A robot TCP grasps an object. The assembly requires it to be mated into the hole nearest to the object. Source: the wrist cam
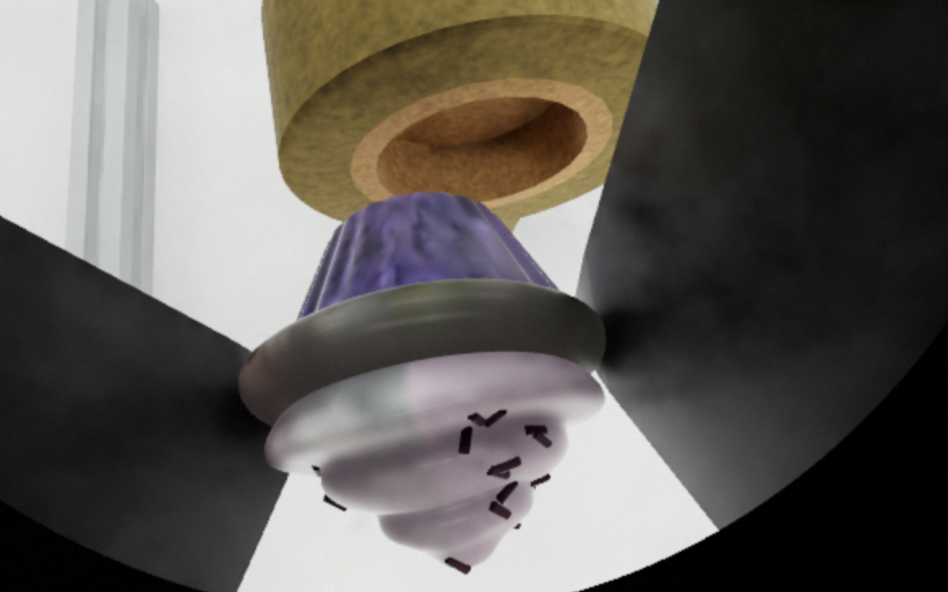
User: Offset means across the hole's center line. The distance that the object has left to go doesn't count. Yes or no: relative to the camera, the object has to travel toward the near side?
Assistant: No

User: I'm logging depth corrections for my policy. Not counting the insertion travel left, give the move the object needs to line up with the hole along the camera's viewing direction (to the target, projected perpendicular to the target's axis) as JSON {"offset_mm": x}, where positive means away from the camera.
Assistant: {"offset_mm": 14}

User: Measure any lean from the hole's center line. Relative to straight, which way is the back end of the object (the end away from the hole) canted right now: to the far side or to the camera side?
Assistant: Camera side

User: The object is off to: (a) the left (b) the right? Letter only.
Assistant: a

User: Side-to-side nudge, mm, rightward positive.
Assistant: 15 mm
